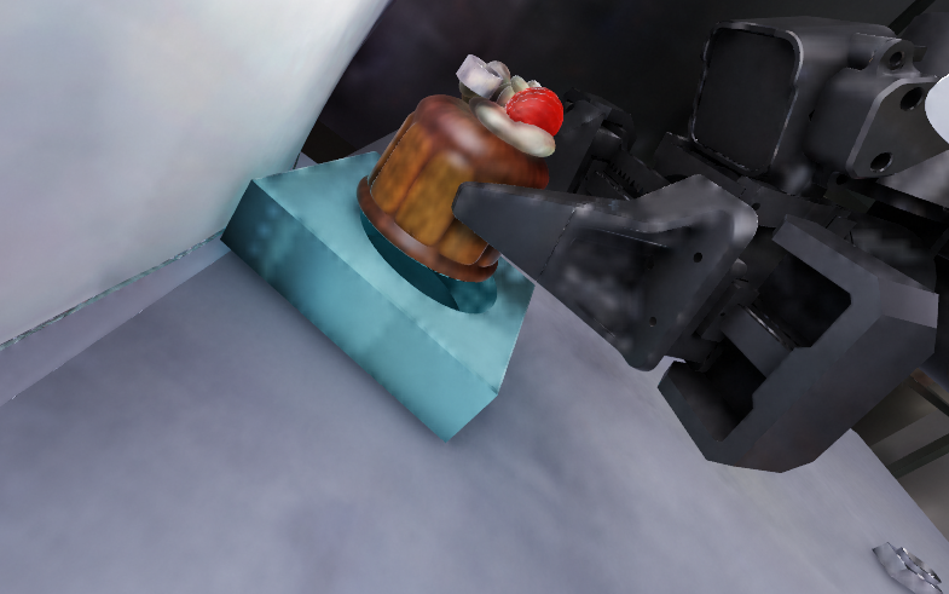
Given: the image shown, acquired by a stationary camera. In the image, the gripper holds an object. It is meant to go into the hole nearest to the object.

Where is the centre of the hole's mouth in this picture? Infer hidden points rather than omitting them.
[431, 248]
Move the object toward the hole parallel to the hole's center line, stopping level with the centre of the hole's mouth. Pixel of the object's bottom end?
[419, 236]
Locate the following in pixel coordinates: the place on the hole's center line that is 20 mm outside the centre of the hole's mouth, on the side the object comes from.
[461, 211]
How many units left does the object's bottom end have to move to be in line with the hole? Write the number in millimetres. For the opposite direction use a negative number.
-6.7
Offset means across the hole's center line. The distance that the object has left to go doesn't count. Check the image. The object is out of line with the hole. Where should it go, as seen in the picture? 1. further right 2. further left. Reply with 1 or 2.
1
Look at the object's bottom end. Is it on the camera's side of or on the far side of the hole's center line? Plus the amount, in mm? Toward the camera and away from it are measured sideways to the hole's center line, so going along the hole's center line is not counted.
Far side, 2.1 mm
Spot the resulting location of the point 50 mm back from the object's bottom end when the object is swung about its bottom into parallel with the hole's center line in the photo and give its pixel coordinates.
[505, 124]
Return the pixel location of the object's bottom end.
[425, 228]
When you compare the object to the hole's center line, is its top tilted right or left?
Left
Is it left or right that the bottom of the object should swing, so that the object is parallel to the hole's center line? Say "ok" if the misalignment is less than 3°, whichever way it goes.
Left
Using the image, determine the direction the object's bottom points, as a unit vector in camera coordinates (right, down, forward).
[-0.50, 0.76, 0.41]
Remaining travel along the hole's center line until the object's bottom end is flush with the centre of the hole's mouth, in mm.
4.3 mm
